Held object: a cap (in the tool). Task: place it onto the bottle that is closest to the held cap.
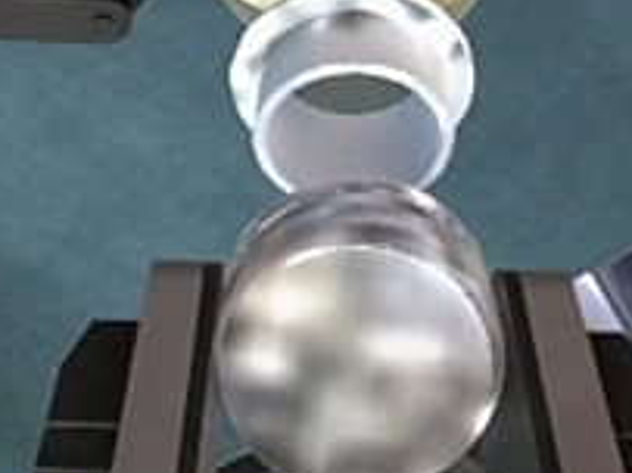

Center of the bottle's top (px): (353, 142)
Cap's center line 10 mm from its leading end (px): (359, 356)
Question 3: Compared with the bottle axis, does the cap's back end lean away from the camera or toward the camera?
Toward
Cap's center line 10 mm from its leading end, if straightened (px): (357, 390)
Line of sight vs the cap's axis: 28 degrees
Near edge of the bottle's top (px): (351, 63)
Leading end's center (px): (355, 303)
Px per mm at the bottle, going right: 8.1
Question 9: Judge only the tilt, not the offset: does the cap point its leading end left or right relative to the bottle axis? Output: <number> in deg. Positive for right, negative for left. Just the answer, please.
-2
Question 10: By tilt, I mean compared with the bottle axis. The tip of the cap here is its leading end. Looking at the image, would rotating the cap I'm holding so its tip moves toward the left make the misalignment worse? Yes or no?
Yes
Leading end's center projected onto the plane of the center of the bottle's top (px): (351, 140)
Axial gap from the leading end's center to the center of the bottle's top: 24.0 mm
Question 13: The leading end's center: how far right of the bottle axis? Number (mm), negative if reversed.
-0.2
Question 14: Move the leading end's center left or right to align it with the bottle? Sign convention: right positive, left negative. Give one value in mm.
0.2
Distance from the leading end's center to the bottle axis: 0.4 mm
